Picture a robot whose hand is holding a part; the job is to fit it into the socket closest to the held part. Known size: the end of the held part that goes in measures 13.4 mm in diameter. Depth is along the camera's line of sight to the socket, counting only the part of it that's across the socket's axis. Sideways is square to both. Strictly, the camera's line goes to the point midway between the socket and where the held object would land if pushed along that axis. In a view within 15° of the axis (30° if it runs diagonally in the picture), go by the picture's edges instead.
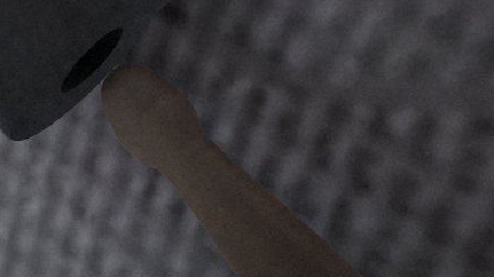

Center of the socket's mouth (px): (92, 60)
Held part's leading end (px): (111, 72)
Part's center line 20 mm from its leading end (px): (192, 162)
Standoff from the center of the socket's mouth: 4 mm
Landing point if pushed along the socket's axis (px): (95, 56)
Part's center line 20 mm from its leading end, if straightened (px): (197, 157)

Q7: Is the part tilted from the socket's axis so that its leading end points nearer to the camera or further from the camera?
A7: Further

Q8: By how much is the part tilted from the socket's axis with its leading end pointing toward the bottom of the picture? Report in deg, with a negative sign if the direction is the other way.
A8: -3

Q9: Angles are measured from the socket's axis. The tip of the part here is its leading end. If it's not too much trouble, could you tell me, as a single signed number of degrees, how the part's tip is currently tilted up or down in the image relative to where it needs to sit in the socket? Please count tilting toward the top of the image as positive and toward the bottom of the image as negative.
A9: +3°
